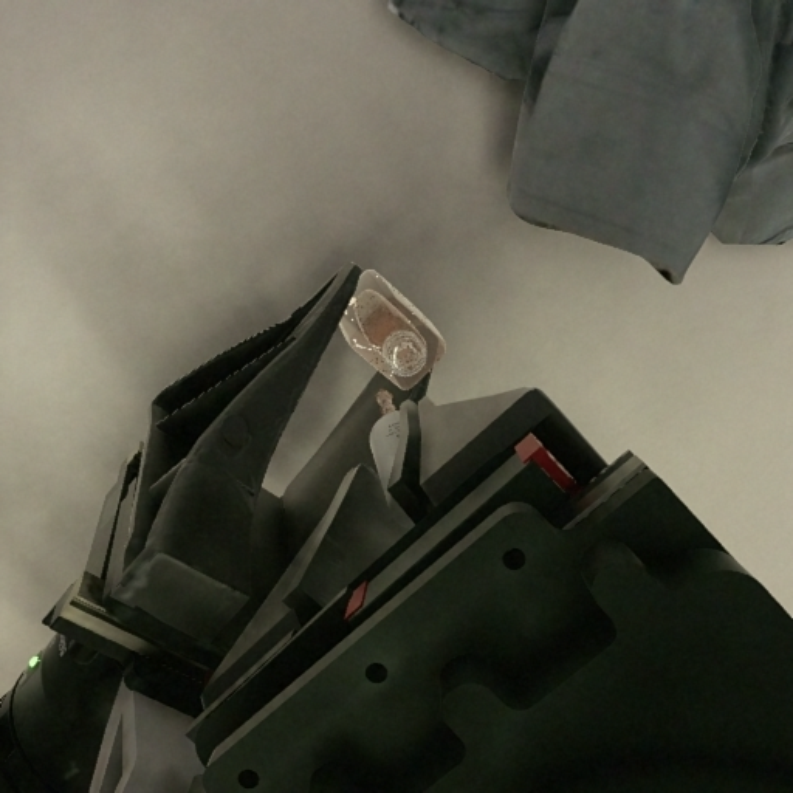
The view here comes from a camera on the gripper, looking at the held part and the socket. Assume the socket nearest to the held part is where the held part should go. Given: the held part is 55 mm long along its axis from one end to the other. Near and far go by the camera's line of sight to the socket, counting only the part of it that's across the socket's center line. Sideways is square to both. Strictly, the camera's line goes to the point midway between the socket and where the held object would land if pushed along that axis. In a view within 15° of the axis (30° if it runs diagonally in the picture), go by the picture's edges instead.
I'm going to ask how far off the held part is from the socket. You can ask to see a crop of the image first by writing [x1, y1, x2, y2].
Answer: [290, 310, 450, 470]
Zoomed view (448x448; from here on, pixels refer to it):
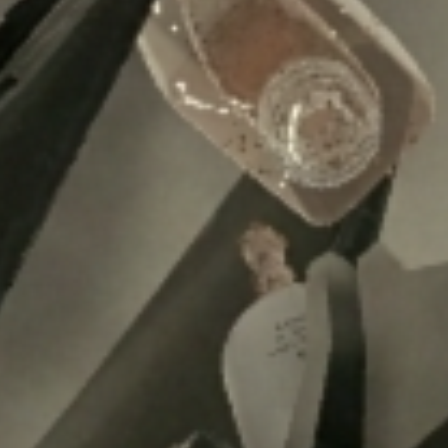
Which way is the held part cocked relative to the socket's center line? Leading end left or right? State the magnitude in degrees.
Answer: right, 3 degrees
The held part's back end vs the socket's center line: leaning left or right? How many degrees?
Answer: left, 3 degrees
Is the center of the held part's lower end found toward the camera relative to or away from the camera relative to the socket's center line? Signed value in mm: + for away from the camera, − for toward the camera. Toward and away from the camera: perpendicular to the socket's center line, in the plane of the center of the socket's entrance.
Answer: 4.5
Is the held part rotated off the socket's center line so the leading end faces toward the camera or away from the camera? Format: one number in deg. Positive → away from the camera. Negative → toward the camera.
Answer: -1
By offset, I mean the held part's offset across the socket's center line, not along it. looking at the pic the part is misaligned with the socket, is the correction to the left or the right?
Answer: to the right
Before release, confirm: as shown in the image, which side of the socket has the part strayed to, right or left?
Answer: Left
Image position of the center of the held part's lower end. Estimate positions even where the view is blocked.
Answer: [257, 234]
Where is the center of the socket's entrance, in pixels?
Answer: [328, 137]
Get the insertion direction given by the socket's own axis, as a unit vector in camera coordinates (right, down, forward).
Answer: [-0.22, -0.39, 0.90]
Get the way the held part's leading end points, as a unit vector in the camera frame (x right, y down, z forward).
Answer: [-0.17, -0.43, 0.89]
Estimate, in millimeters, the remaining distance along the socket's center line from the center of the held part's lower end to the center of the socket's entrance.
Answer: 1.0 mm
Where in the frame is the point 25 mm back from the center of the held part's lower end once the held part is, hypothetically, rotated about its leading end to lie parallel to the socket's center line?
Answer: [314, 342]
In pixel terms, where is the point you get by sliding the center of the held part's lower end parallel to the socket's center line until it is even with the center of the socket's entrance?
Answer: [255, 230]
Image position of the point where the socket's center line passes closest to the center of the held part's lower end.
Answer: [330, 140]
